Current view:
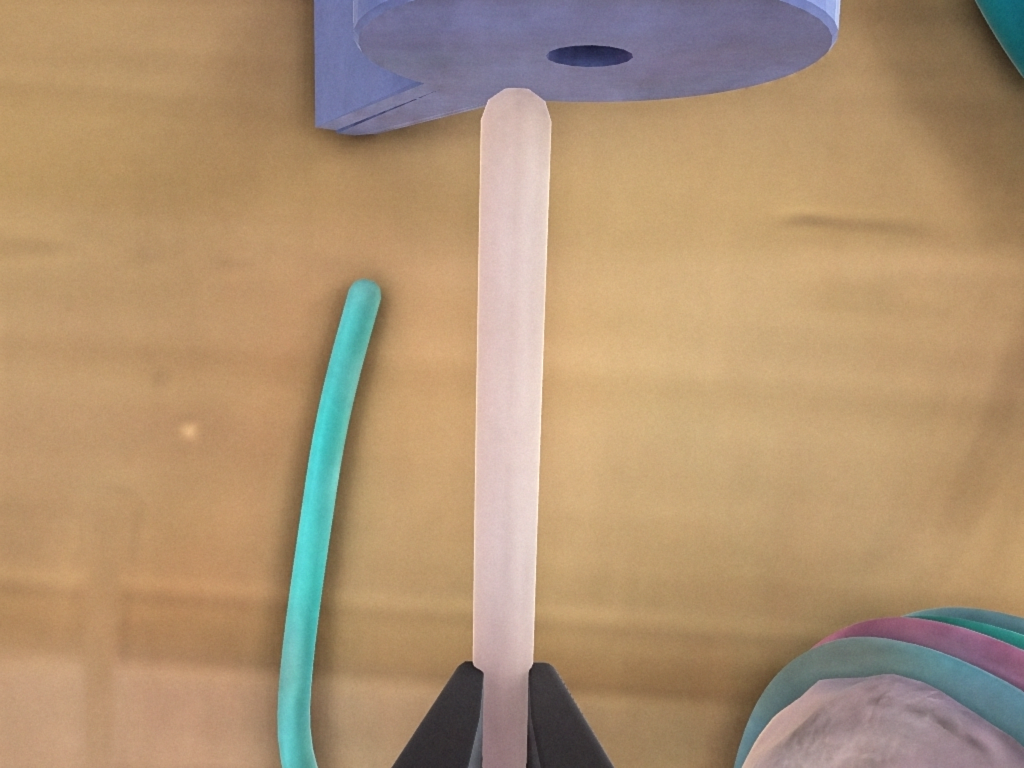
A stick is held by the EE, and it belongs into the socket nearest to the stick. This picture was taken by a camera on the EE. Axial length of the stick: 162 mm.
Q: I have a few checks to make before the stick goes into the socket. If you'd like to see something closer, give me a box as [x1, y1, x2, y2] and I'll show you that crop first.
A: [340, 0, 740, 400]
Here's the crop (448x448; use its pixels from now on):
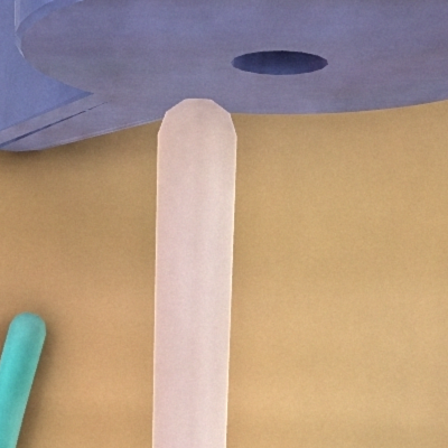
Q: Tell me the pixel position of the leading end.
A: (198, 99)
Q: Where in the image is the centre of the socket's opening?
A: (279, 63)
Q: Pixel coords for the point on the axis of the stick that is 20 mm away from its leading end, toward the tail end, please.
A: (194, 307)
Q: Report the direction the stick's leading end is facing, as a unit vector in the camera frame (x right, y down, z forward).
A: [0.02, -0.97, -0.23]
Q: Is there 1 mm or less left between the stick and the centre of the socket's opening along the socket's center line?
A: No
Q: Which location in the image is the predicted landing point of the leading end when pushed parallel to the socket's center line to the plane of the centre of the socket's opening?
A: (199, 49)
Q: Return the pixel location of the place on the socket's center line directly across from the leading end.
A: (277, 111)
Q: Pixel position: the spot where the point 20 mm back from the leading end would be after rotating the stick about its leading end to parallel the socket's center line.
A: (193, 308)
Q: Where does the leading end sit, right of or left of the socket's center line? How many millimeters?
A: 7.9 mm left
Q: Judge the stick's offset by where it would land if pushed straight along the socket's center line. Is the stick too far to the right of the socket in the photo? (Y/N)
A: N
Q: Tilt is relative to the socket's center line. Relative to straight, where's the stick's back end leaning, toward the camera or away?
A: It's leaning away from the camera.
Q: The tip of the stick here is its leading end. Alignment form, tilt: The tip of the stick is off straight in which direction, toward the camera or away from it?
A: The tip is off straight by 5.8° toward the camera.
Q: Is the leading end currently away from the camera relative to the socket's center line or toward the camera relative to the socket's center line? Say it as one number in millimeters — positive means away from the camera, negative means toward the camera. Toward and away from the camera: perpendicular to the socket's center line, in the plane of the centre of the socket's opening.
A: -5.1
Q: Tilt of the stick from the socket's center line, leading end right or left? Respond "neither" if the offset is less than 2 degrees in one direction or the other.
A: neither
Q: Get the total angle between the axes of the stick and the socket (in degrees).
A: 5.8
